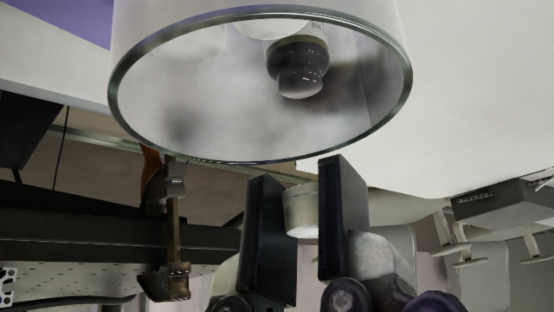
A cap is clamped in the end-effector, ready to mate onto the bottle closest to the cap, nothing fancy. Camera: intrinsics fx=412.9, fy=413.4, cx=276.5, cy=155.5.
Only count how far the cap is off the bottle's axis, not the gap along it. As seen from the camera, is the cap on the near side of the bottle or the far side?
far
